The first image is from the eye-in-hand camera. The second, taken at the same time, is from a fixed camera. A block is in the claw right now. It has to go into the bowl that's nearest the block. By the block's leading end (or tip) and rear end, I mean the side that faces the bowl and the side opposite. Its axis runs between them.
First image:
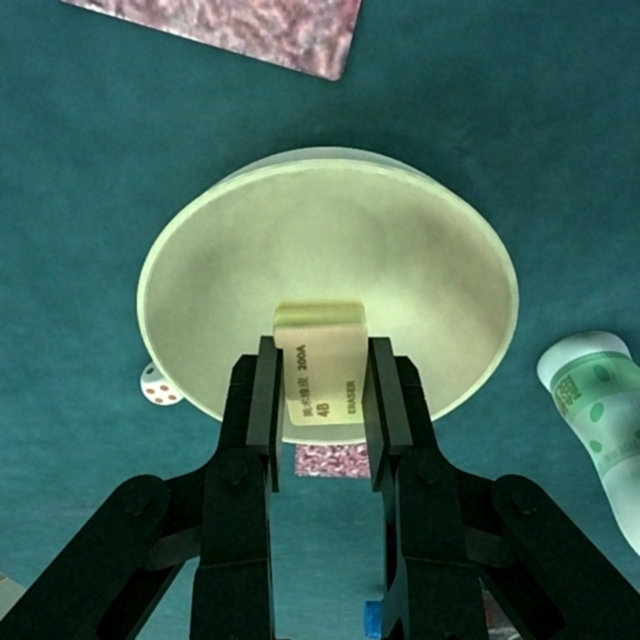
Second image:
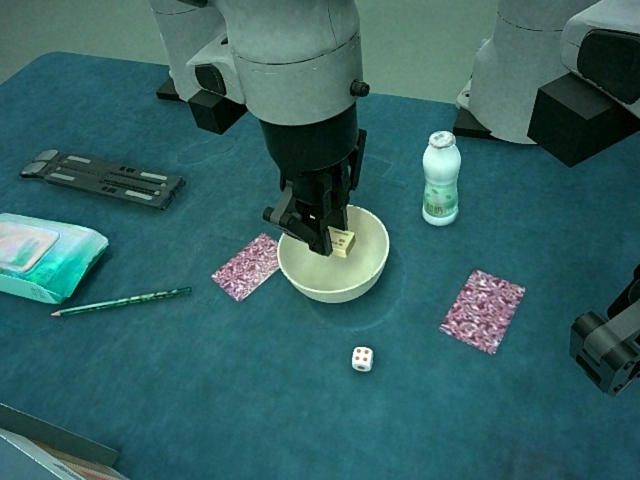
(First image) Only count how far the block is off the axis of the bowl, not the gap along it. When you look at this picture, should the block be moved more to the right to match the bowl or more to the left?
right
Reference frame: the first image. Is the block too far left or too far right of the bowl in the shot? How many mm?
Left, 0.9 mm
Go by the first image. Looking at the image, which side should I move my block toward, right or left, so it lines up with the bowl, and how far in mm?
Right, 0.9 mm
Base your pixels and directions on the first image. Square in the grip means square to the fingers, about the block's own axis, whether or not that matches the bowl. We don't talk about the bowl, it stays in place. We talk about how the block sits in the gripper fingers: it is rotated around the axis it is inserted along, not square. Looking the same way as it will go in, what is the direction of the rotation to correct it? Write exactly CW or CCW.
CW
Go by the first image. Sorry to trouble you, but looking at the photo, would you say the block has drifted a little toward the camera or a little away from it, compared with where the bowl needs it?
away
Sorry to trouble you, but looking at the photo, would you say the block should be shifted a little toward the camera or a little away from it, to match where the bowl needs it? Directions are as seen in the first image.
toward
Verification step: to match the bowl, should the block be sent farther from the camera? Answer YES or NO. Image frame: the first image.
NO
